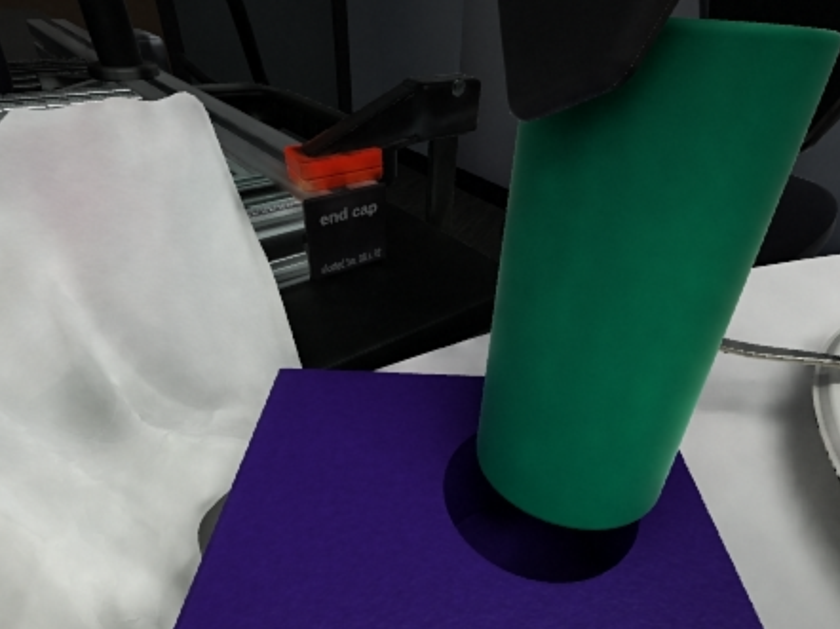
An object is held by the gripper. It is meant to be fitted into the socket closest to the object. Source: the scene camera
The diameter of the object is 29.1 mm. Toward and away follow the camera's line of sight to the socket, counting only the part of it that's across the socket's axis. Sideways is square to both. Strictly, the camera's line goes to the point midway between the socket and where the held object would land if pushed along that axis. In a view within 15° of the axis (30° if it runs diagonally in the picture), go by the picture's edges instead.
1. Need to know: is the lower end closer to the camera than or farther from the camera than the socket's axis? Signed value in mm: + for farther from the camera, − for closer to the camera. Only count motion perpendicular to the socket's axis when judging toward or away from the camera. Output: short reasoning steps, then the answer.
Lower end at (565, 458), socket at (539, 490)
Gap along the axis ≈ 1.5 mm
Pushed straight in, it lands at (563, 464)
Its miss has a component of 31.3 px farther from the camera
Scale that way ≈ 4.78 px/mm
Offset = 31.3 / 4.78 = 6.5 mm
=> 6.5
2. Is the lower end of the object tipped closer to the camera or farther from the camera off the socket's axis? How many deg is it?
6° closer
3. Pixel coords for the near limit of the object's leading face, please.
(549, 525)
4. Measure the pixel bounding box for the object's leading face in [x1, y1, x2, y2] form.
[476, 403, 660, 532]
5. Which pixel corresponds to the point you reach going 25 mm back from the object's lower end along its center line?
(601, 319)
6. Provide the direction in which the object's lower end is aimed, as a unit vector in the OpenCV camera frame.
[-0.06, 0.85, 0.53]
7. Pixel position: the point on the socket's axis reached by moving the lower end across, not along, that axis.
(541, 483)
